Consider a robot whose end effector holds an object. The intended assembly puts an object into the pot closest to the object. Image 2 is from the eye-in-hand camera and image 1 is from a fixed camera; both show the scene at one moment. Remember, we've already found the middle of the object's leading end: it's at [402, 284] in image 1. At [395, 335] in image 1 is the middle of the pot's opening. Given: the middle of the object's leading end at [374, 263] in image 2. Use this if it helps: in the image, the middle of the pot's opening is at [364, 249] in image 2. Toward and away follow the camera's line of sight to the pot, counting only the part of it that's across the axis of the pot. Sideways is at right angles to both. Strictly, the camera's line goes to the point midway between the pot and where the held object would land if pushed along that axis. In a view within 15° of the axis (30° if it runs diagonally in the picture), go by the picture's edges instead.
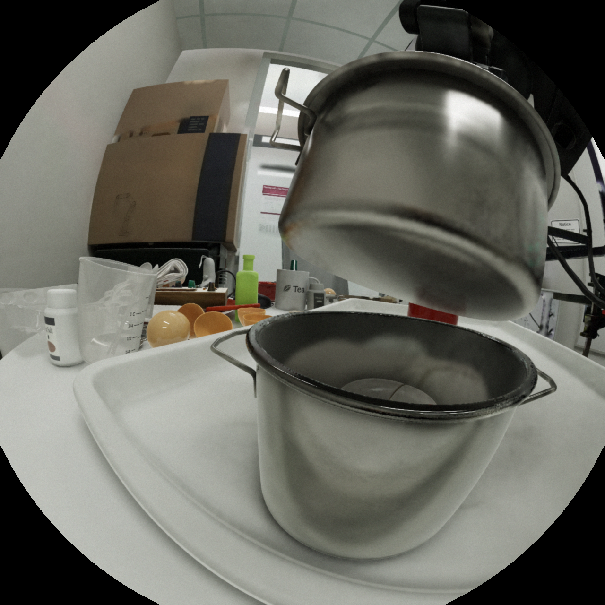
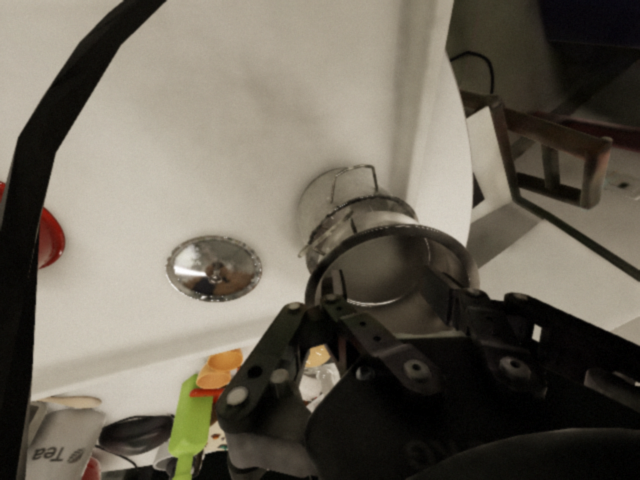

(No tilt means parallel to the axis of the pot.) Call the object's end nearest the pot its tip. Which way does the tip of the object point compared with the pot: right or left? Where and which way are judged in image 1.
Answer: Left
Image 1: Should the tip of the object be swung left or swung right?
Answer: It should be swung right.
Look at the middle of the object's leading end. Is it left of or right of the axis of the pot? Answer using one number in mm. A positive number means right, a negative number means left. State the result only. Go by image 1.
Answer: +0.2
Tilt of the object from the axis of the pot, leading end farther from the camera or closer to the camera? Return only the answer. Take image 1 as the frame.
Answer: closer
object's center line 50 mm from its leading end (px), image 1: [427, 163]
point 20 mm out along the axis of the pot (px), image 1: [402, 275]
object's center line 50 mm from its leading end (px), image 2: [392, 310]
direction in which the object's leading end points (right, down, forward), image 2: [0.00, -0.45, 0.89]
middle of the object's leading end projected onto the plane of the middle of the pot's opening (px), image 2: [366, 249]
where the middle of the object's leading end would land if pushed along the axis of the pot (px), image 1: [396, 336]
